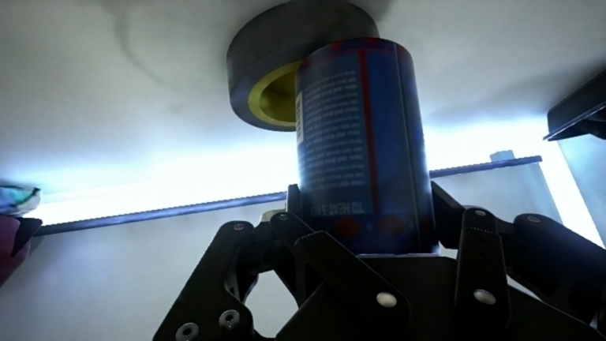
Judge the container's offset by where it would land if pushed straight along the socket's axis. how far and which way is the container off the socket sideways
31.5 mm right

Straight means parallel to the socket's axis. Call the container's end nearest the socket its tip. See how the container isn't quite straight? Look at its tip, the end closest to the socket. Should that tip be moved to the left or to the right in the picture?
Left

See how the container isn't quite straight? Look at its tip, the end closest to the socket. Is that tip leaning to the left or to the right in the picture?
Right

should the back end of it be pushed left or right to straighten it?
right

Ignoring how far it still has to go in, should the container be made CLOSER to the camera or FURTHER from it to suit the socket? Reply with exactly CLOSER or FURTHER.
FURTHER
